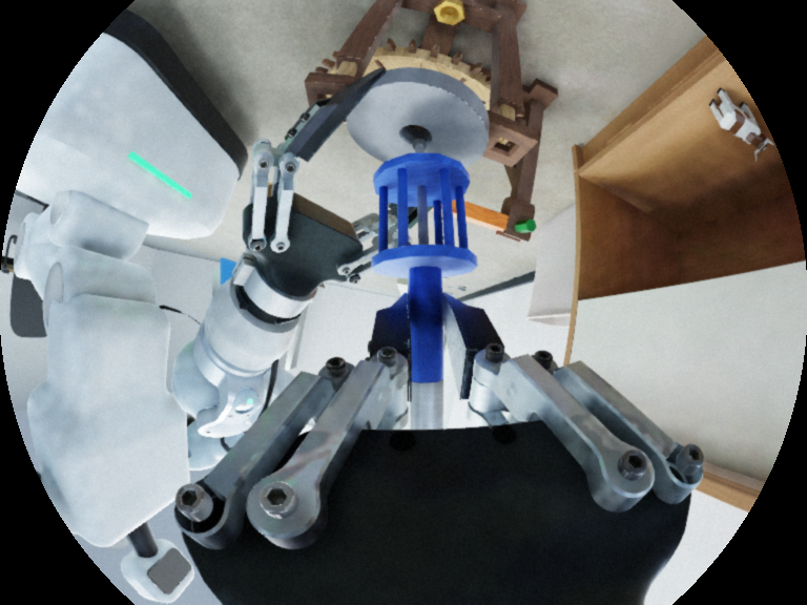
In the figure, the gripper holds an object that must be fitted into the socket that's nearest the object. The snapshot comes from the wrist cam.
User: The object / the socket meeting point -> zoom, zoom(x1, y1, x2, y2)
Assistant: zoom(380, 90, 490, 200)
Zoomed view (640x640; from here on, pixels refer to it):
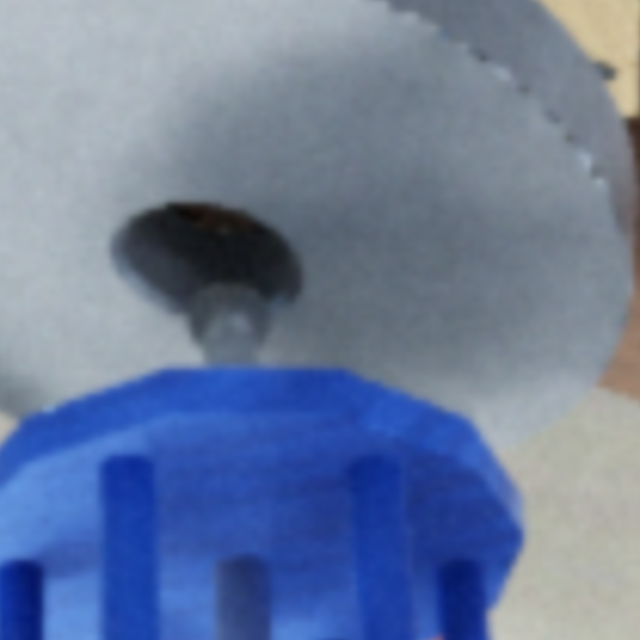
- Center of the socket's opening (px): (206, 264)
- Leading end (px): (227, 291)
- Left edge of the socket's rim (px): (116, 245)
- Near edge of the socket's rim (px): (219, 208)
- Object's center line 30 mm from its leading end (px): (240, 549)
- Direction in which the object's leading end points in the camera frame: [-0.01, -1.00, 0.09]
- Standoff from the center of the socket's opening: 1.0 mm
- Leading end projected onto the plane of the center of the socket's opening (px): (229, 283)

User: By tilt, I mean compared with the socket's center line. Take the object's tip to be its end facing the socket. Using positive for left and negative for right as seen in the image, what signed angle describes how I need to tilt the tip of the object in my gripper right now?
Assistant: -12°

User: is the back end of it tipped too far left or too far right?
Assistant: right
